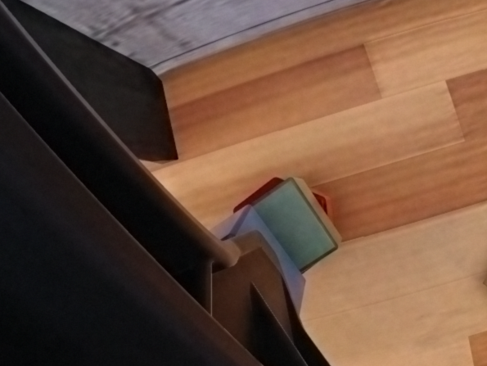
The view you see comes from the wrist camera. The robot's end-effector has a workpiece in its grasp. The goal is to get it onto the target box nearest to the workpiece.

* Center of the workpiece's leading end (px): [242, 265]
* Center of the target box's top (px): [279, 236]
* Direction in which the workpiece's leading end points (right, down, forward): [0.19, -0.27, 0.94]
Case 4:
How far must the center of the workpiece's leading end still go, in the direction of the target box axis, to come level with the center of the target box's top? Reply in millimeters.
Unclear from nearly end-on: about 0 to 17 mm. A look from the side would help.
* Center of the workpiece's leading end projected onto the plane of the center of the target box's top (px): [251, 259]
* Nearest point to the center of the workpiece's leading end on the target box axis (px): [272, 239]
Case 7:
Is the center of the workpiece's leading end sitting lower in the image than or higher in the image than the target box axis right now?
Lower
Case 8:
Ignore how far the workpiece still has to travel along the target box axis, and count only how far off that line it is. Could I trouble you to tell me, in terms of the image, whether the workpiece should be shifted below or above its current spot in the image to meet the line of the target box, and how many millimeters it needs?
Above, 8 mm
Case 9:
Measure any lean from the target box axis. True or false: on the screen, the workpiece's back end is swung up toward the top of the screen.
False
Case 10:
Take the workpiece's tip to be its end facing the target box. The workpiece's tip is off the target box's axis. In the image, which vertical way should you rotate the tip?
Down
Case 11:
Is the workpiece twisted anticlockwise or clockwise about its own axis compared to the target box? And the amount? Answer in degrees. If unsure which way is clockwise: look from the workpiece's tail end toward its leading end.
Clockwise, 1 degree
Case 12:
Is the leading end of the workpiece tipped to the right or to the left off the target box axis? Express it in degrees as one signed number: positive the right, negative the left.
-3
